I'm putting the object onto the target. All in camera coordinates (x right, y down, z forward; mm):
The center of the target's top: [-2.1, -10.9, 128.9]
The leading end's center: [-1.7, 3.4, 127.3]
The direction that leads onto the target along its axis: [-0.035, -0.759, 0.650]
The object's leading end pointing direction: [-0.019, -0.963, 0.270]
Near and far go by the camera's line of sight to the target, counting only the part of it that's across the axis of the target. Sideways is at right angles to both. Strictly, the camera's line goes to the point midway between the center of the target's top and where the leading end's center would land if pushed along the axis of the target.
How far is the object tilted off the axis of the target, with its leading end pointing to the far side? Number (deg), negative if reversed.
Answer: -25
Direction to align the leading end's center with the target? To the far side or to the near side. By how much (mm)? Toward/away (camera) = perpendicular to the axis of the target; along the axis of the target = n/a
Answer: 8 mm to the near side
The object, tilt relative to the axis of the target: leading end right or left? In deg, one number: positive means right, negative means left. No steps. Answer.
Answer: +1
